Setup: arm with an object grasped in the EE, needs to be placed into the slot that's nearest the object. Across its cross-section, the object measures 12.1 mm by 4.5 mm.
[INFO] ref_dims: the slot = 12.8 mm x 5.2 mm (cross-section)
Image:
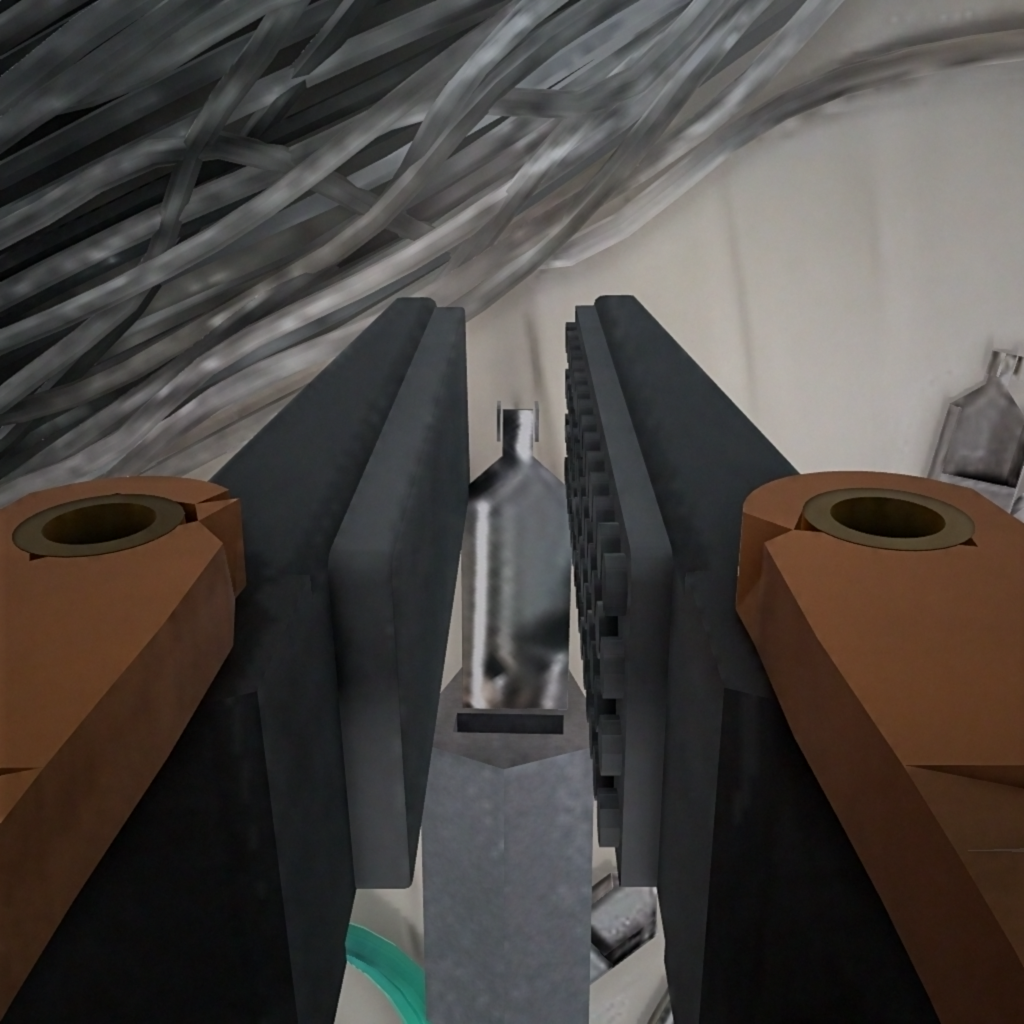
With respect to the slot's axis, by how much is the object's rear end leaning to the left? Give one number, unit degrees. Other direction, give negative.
0

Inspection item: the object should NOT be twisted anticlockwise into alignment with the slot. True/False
True

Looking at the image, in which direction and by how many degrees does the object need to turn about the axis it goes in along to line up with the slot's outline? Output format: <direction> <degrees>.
clockwise 3

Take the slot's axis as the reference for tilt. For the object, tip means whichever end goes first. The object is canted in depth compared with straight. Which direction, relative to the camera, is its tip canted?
Away from the camera

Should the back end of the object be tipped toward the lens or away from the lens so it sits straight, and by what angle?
Away from the lens, 4°

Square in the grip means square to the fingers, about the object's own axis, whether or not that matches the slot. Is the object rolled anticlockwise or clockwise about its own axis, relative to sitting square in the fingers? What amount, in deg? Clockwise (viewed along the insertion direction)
Anticlockwise, 1°

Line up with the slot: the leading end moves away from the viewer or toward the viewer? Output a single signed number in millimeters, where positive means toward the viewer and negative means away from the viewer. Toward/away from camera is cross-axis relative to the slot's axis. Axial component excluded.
0.5

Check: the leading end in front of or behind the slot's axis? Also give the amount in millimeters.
Behind, 0.5 mm
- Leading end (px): [515, 699]
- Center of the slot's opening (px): [509, 723]
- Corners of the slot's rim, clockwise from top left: [456, 712], [563, 714], [563, 734], [452, 732]
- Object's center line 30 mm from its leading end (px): [517, 451]
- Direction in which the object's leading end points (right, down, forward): [-0.01, 0.95, 0.31]
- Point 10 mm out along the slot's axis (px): [508, 643]
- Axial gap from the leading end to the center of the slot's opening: 2.8 mm
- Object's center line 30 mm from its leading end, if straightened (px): [515, 446]
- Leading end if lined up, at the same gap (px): [509, 701]
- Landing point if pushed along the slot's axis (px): [515, 721]
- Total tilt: 4°
